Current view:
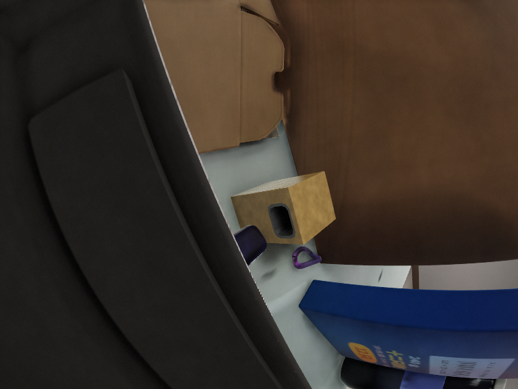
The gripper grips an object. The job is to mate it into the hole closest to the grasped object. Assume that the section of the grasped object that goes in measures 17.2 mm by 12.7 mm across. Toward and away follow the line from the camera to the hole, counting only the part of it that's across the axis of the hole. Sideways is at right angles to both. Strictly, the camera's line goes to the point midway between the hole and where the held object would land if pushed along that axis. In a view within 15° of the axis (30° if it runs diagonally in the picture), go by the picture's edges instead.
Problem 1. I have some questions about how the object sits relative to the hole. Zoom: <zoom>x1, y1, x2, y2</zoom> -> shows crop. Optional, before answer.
<zoom>230, 180, 330, 280</zoom>
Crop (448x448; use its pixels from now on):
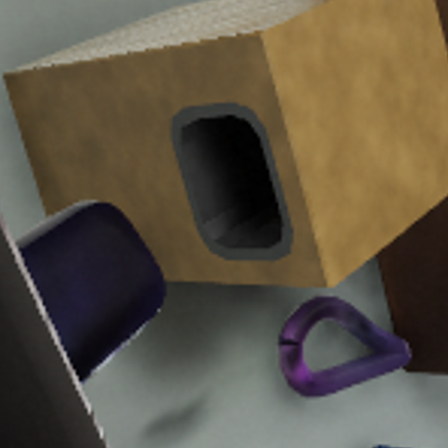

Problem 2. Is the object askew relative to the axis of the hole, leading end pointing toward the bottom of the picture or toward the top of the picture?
up

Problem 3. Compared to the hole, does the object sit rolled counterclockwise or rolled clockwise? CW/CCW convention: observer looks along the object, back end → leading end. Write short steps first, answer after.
Across its leading end, its midline runs from x=90, y=205 to x=150, y=294
Matched to the hole, that would run from x=101, y=202 to x=138, y=296
So it's rolled about 18° counterclockwise
Answer: counterclockwise

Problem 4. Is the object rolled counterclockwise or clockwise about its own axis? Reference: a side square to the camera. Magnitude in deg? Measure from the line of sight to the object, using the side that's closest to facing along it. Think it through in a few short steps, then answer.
Across its leading end, its midline runs from x=90, y=205 to x=150, y=294
Square to the camera, that would run from x=85, y=208 to x=155, y=291
So it's rolled about 9° clockwise
Answer: 9° clockwise
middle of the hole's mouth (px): x=230, y=184
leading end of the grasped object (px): x=120, y=250
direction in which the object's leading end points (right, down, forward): [0.57, -0.36, 0.74]
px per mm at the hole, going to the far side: 5.2

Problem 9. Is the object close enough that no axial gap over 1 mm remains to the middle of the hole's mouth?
no
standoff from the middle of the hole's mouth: 21.7 mm
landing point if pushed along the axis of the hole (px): x=232, y=185
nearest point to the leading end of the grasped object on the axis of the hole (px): x=118, y=249
